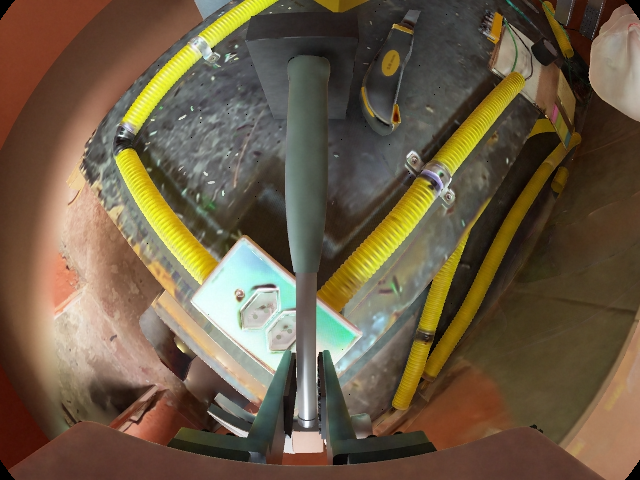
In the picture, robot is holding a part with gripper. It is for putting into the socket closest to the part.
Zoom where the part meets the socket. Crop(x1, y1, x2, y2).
crop(170, 0, 400, 230)
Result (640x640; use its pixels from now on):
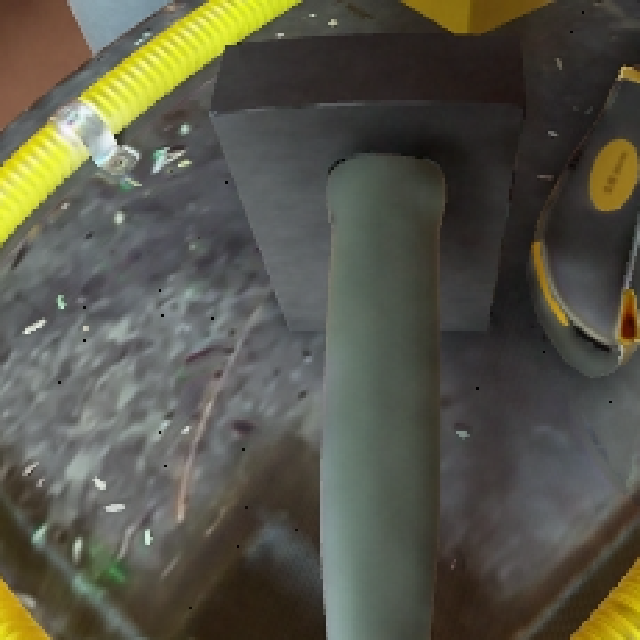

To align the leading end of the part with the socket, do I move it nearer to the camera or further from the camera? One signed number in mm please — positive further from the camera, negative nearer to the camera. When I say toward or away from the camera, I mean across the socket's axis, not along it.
15.5

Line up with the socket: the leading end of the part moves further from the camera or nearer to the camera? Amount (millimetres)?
15.5 mm further
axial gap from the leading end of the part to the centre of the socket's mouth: 11.7 mm
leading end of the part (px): (388, 177)
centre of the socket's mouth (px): (386, 180)
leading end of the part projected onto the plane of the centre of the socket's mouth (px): (389, 141)
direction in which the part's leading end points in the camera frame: [0.01, -1.00, 0.03]
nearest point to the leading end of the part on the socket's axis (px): (384, 216)

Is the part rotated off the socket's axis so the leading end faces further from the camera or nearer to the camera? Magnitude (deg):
0°
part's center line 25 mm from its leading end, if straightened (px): (384, 266)
